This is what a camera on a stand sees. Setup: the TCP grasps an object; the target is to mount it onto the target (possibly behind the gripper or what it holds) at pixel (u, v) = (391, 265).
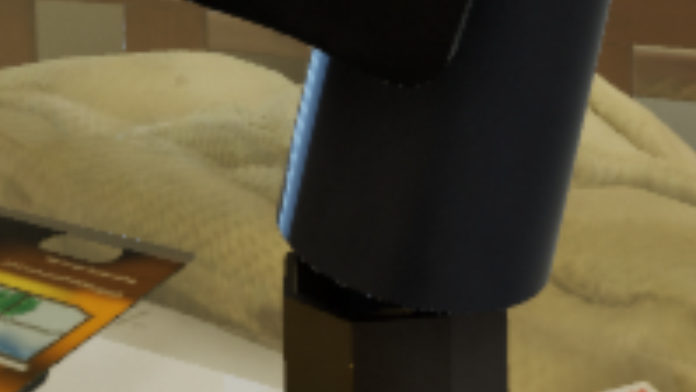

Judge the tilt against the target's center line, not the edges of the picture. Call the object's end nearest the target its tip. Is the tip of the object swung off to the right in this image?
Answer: No.
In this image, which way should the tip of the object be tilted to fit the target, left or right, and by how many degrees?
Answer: Right, 13 degrees
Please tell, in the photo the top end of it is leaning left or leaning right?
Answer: right
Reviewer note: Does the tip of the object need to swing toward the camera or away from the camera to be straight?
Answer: The tip needs to swing 3° toward the camera.
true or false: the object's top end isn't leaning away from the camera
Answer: true
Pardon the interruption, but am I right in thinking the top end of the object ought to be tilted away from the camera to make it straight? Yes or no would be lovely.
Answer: Yes
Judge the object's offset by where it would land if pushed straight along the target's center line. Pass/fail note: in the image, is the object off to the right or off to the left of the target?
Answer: Off to the right
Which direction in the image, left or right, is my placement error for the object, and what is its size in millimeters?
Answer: Right, 3 mm
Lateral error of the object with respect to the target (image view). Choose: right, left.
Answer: Right
